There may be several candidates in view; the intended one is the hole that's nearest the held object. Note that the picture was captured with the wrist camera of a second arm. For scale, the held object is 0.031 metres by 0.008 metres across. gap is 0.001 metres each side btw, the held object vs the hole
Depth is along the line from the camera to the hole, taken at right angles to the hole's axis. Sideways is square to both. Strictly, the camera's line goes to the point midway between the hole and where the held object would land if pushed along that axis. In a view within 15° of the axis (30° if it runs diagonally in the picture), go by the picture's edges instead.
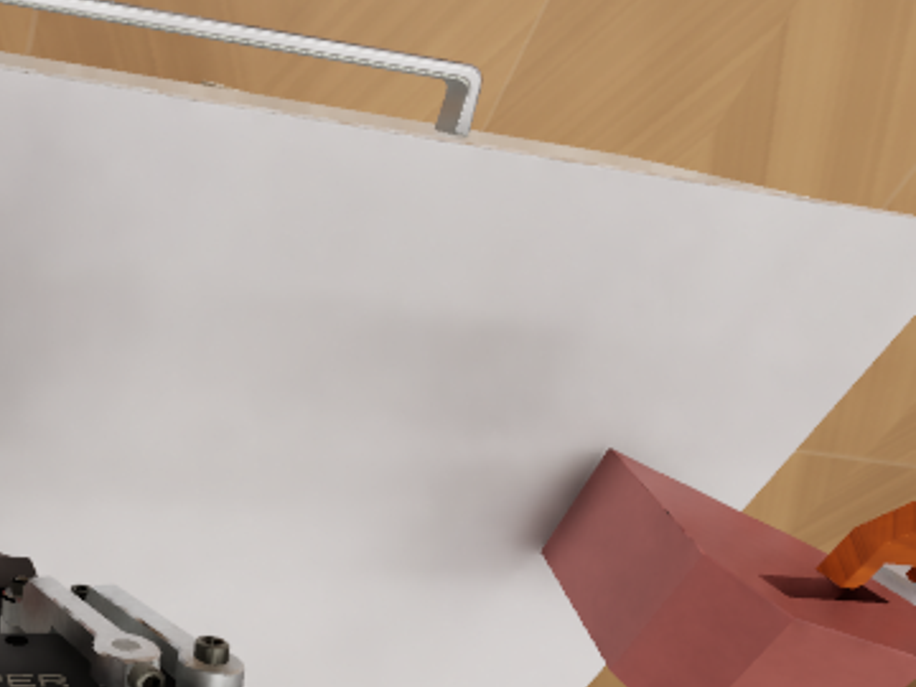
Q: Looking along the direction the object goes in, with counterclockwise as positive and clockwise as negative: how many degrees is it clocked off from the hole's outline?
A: -3.9°
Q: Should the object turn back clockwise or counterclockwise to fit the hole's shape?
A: counterclockwise
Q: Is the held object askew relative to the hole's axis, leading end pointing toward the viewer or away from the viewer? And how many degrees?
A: Away, 0.5°
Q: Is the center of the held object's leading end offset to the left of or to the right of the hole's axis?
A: Right
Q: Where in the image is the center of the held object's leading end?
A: (880, 583)
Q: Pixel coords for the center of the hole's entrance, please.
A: (822, 588)
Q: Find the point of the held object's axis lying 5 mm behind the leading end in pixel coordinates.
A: (893, 571)
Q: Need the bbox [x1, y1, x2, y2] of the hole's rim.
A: [755, 574, 892, 603]
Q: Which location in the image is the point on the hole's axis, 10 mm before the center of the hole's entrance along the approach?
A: (846, 563)
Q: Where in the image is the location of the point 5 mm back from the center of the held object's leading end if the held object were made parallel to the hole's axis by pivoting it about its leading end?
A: (892, 570)
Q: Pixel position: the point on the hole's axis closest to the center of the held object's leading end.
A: (840, 569)
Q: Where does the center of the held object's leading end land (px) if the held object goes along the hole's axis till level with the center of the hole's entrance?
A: (861, 602)
